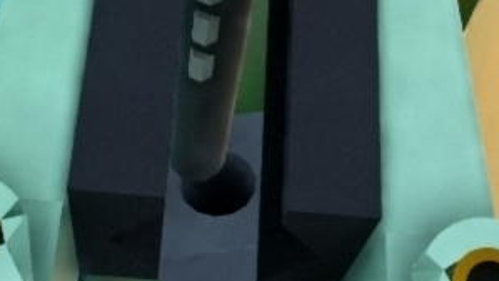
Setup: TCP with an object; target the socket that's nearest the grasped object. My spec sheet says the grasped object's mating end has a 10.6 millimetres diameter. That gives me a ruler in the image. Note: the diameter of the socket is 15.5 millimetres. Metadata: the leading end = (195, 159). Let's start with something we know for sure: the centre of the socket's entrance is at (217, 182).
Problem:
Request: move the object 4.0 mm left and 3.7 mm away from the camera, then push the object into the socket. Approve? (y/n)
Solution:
No. That move goes the wrong way. Swing the object's tail end 5° left and 6° away from the camera, pivoting on its leading end. Shift the object 4.0 mm right and 3.7 mm away from the camera. Then guide it straight in.
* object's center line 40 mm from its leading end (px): (212, 35)
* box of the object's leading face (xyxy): [167, 134, 224, 184]
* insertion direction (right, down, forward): [-0.02, 0.61, 0.79]
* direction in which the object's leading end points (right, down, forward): [-0.12, 0.52, 0.84]
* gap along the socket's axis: 14.2 mm
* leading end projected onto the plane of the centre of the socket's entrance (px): (198, 199)
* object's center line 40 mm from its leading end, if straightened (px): (186, 12)
